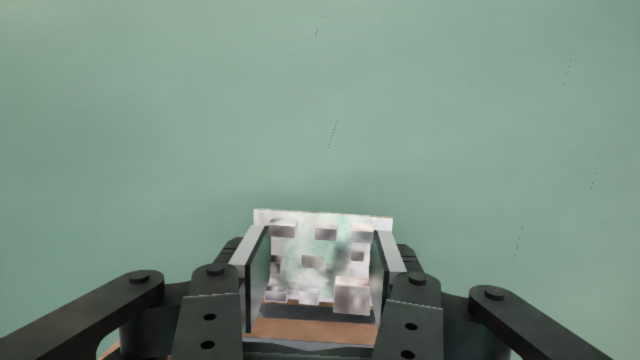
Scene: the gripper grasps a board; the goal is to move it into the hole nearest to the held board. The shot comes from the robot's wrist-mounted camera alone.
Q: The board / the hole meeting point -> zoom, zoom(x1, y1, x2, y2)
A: zoom(150, 70, 440, 360)
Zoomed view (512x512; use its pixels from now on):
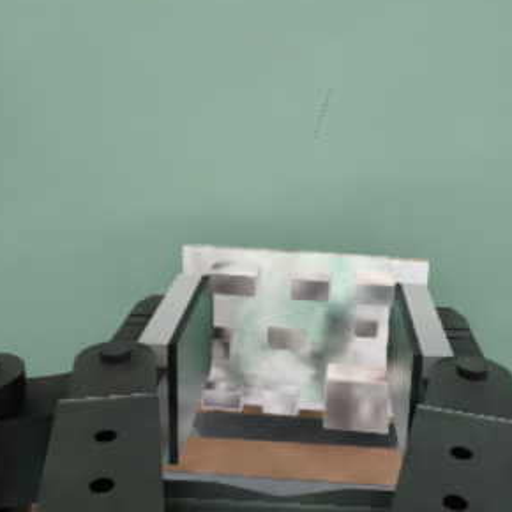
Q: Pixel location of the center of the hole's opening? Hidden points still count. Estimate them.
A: [298, 429]
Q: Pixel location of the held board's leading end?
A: [297, 416]
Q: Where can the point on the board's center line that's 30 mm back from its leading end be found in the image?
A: [301, 295]
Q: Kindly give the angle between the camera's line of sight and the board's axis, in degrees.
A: 55°
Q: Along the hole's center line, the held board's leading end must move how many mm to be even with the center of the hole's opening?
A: 4.3 mm
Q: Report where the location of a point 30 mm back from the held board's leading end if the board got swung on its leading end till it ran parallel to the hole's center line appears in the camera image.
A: [299, 286]
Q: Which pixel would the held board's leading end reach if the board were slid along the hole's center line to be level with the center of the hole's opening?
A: [297, 434]
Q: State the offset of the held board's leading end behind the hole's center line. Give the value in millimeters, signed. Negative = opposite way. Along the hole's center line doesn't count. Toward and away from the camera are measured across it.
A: -2.4
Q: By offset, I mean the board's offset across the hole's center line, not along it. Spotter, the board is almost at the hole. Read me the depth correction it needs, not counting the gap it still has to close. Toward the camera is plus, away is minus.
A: -2.4 mm
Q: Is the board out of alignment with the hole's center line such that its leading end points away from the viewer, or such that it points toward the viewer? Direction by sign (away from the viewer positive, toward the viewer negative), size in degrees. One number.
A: 10
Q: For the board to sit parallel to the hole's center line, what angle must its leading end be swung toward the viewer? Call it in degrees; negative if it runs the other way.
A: 10
